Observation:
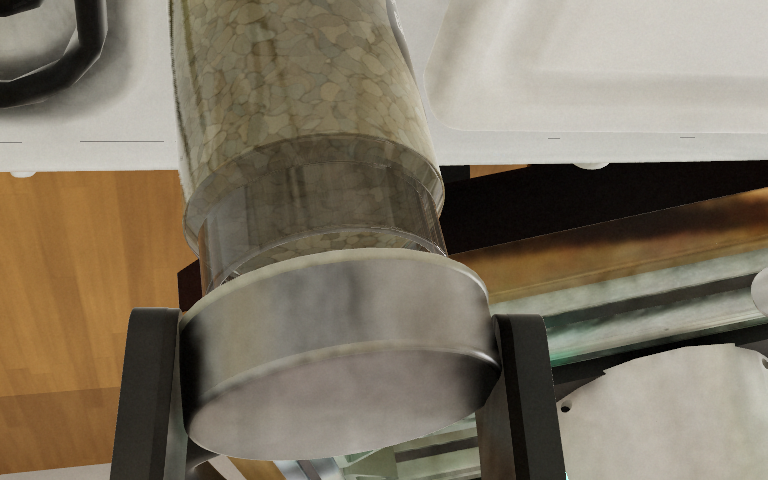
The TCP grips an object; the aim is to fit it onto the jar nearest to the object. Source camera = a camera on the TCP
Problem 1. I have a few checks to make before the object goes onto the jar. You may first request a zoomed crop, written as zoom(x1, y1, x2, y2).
zoom(70, 30, 520, 480)
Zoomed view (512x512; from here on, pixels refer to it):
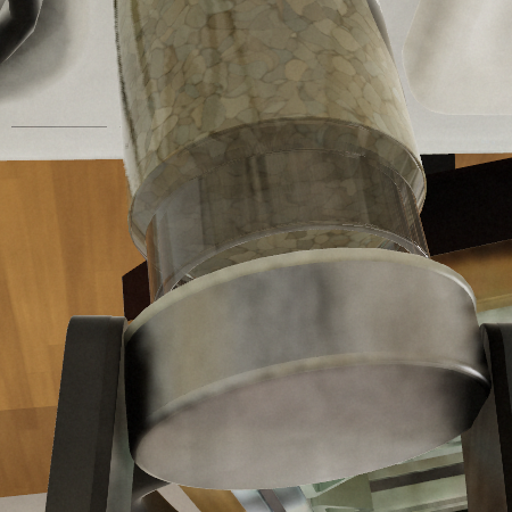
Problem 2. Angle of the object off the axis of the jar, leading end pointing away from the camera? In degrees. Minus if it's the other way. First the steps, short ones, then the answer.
If it were straight, the object would be seen about 63° from end-on
It's seen about 66° from end-on
Its back end leans 66 - 63 = 3° farther from the camera, so its leading end points closer to the camera
Final answer: -3
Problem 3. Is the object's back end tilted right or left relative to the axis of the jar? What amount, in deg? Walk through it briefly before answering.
Leading end at x=300, y=333
10 mm back along its center line: x=311, y=406
If it were straight, that would be at x=312, y=404
The difference has a component of 0.7 px left
At about 8.14 px/mm, that's 0.7 / 8.14 = 0.1 mm
Its back end leans asin(0.1 / 10) = 1° that way, so its leading end points right
Final answer: left, 1°
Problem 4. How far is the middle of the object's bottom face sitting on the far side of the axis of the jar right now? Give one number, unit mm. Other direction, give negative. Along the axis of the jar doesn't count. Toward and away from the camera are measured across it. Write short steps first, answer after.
Leading end at x=300, y=333, jar at x=295, y=302
Gap along the axis ≈ 7.3 mm
Pushed straight on, it lands at x=291, y=284
Its miss has a component of 18.7 px closer to the camera
Scale that way ≈ 3.66 px/mm
Offset = 18.7 / 3.66 = 5.1 mm
Final answer: -5.1
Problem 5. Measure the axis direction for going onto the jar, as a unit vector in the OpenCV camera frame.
[-0.18, -0.83, 0.53]
